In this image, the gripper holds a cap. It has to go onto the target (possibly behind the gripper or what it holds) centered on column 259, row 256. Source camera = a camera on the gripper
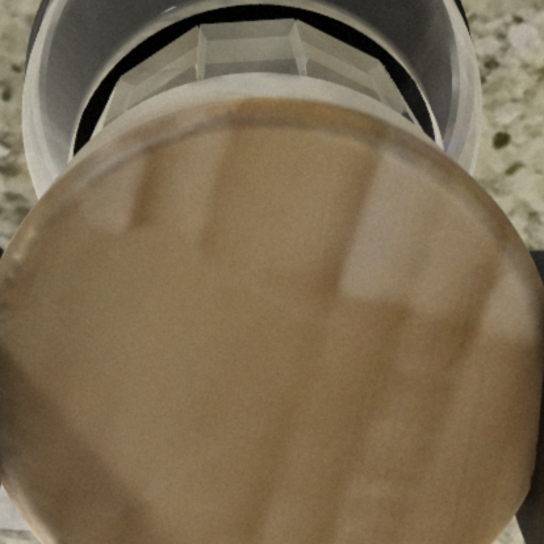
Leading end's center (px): (256,312)
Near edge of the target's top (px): (244,56)
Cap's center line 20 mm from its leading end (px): (260,383)
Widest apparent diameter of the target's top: 400 px
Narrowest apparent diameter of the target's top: 366 px
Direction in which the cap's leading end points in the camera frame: [0.07, -0.26, 0.96]
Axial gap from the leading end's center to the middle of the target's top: 5.7 mm
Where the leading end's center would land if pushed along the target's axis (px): (255,289)
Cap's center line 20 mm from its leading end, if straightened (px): (263,411)

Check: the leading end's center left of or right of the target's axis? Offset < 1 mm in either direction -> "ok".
ok

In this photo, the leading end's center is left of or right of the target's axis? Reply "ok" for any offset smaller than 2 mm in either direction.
ok

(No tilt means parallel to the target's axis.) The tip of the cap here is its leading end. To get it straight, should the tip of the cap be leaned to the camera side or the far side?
Lean it 8° to the camera side.

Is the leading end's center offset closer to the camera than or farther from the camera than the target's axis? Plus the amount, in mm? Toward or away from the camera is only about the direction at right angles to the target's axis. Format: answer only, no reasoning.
Farther, 3.9 mm

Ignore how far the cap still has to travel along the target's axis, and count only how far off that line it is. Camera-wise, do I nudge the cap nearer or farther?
nearer
